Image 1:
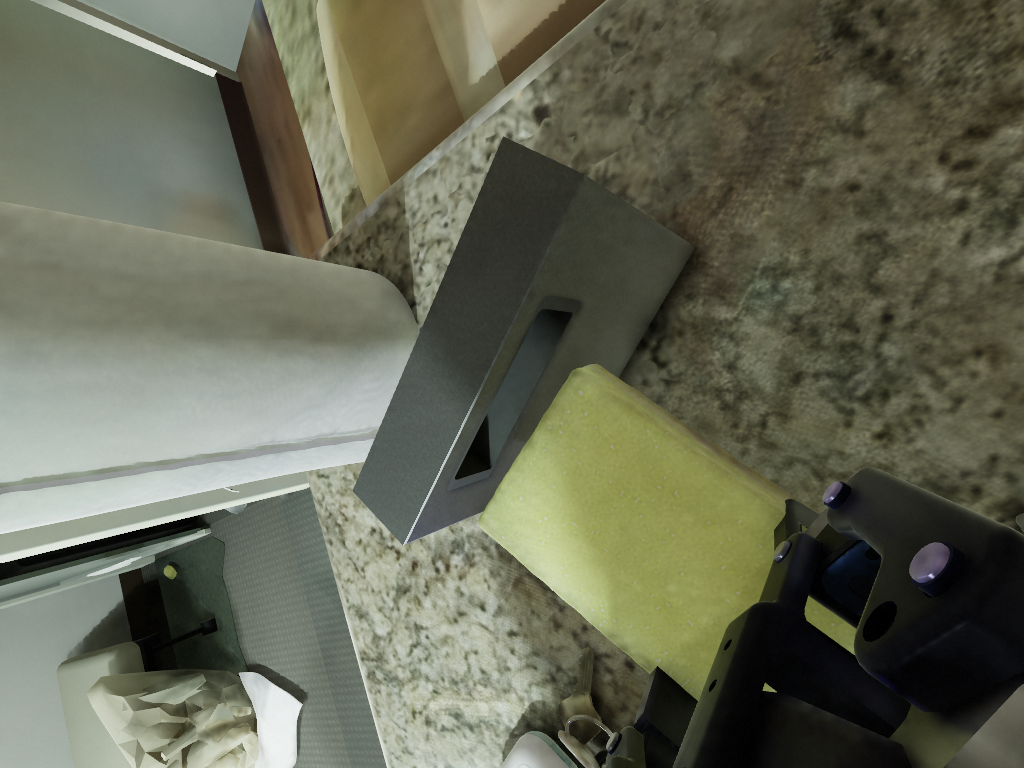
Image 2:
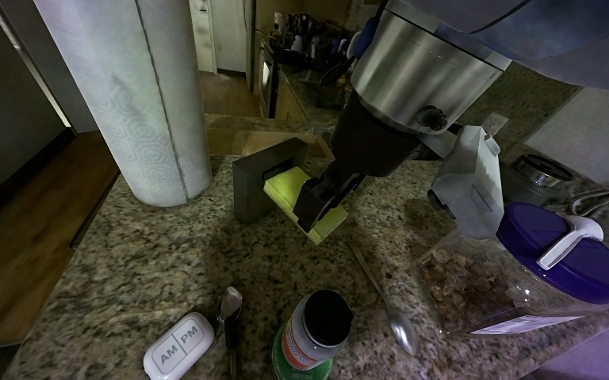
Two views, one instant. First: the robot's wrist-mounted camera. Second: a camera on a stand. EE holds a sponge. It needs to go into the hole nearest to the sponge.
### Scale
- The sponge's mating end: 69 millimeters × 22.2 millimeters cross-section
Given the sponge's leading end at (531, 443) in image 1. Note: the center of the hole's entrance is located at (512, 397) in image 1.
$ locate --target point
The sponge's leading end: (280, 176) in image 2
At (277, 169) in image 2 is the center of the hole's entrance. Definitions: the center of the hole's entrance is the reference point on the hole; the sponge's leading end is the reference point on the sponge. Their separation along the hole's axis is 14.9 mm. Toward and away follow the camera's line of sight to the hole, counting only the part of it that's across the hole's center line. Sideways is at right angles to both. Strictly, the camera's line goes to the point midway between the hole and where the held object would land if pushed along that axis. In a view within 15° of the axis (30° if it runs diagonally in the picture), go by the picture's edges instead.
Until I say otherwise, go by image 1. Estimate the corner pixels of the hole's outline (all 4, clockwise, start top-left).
(539, 308), (573, 312), (491, 468), (452, 480)

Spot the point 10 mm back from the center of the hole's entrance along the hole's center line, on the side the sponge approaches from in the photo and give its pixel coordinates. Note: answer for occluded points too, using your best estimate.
(533, 413)

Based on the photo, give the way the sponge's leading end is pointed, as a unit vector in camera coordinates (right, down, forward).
[-0.77, -0.57, 0.30]

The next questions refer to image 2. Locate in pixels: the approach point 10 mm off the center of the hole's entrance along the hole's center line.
(282, 172)

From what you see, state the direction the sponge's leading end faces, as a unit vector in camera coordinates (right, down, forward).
[-0.69, -0.66, 0.29]

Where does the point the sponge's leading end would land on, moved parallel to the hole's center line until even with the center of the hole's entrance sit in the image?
(273, 172)

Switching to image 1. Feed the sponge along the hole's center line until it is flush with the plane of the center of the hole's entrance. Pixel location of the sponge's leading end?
(501, 419)

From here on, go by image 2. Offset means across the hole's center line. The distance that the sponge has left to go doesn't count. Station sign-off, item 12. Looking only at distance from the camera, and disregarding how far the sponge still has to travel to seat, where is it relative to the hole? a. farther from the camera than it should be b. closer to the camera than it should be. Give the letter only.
b

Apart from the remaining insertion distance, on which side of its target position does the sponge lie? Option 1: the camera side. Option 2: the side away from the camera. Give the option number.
1

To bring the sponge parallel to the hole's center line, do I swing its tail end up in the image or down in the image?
Up

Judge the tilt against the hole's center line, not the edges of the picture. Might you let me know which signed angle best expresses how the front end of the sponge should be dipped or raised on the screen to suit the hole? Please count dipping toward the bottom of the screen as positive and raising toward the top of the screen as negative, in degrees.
+8°

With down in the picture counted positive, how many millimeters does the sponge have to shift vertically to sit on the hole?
-6.9 mm

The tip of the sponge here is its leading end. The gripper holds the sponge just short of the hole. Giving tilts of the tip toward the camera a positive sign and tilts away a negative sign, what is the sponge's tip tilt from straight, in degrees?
+4°

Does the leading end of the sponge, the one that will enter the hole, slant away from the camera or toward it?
toward
